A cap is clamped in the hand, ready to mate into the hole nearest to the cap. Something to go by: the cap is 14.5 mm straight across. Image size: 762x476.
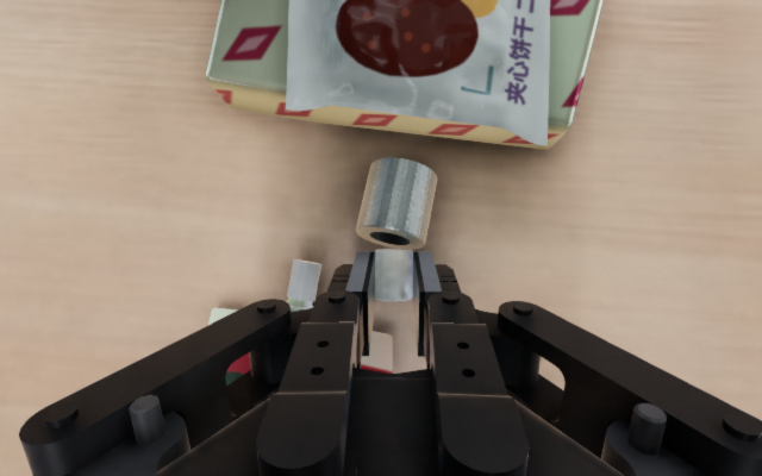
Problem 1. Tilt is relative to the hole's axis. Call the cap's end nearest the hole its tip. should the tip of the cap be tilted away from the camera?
yes
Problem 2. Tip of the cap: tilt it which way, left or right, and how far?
11° to the right
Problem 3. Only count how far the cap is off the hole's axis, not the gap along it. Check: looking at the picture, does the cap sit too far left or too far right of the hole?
Too far right
